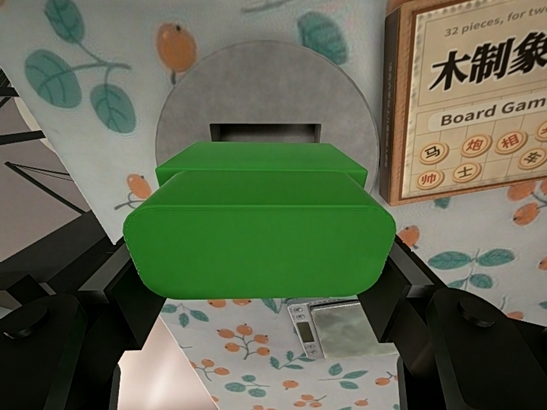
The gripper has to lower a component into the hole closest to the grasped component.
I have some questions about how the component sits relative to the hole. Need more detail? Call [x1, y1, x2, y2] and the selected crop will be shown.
[80, 30, 420, 370]
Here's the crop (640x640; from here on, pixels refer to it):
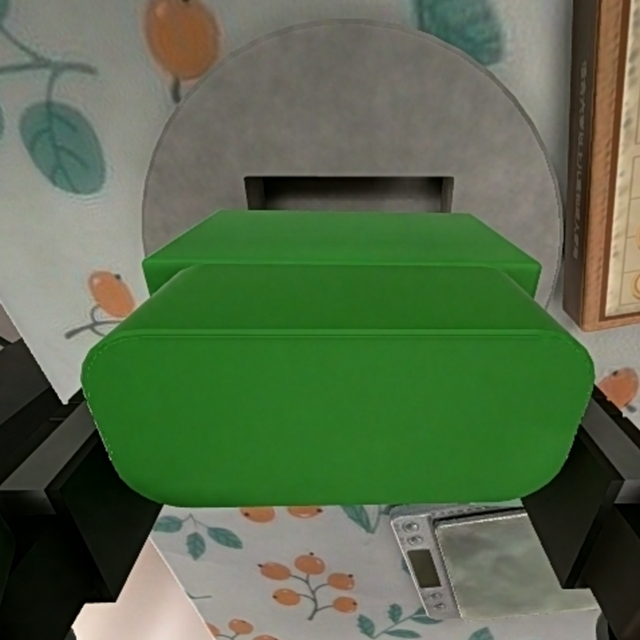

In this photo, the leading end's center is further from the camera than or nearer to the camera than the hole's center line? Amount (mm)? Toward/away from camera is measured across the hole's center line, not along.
further, 4 mm

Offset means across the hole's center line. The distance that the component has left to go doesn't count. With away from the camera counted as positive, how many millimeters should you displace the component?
-4 mm

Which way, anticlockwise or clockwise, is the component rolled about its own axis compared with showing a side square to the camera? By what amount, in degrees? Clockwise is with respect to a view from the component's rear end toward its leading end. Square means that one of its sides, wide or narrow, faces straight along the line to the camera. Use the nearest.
0°

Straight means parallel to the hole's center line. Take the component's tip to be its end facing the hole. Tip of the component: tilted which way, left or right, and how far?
4° to the left

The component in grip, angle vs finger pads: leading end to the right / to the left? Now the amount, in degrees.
0°

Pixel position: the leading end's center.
(346,326)

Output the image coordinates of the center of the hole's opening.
(350,277)

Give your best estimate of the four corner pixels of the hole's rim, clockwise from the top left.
(243,176), (454,176), (436,358), (268,356)

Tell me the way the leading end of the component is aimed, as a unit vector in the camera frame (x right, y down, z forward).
[-0.04, -0.47, 0.88]

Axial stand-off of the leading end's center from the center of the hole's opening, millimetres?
30 mm

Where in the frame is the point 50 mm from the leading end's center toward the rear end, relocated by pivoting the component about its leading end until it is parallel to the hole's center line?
(325,464)

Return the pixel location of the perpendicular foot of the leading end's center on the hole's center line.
(343,313)

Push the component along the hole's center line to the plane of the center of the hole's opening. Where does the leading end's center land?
(352,287)
